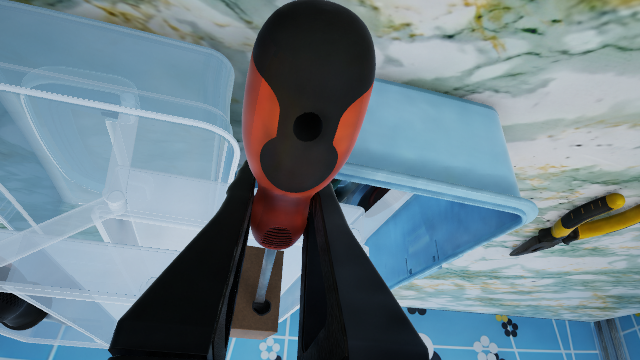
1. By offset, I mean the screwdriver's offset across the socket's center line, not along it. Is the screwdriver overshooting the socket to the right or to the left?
left
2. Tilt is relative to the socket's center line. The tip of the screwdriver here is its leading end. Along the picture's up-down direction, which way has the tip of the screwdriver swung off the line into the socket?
Downward
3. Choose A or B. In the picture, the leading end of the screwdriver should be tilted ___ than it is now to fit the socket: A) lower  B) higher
B
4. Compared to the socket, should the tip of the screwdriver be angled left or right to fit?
Left.
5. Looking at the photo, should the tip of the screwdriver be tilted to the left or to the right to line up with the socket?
To the left.
